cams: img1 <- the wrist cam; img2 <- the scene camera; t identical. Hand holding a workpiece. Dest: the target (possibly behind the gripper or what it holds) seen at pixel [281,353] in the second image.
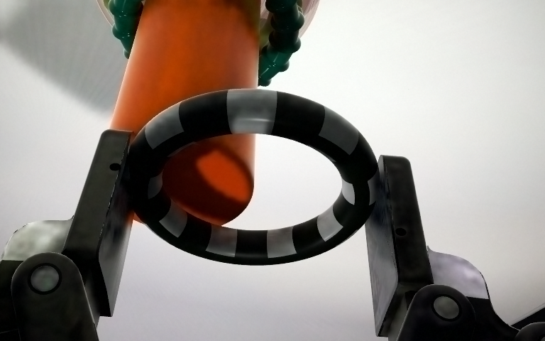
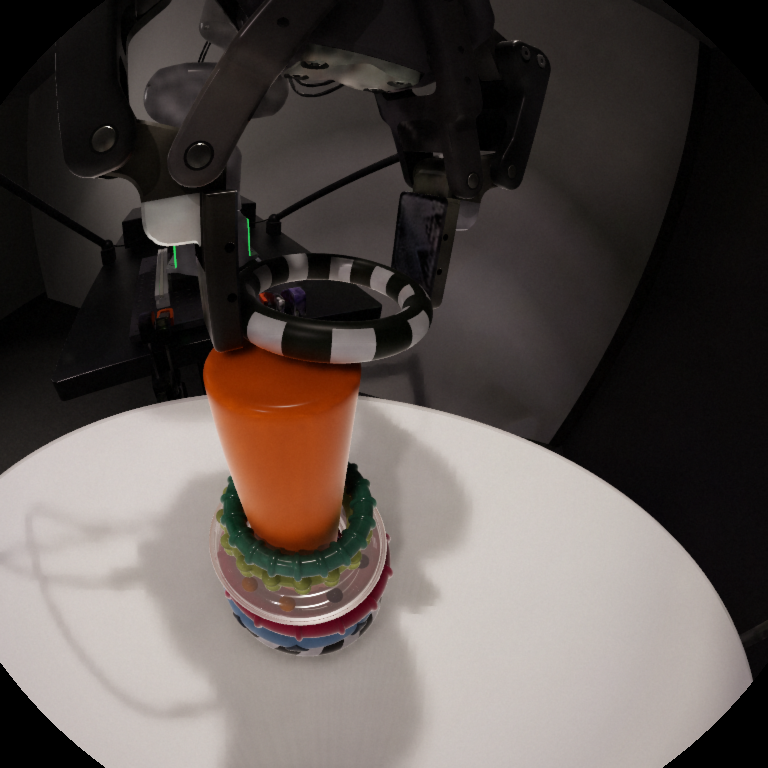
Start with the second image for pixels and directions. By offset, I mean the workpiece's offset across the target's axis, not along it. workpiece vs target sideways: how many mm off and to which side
12.2 mm, right

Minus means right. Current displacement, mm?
-12.2 mm

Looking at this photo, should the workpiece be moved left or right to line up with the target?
It should be moved left.

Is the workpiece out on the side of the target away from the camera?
Yes

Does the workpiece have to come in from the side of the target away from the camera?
Yes
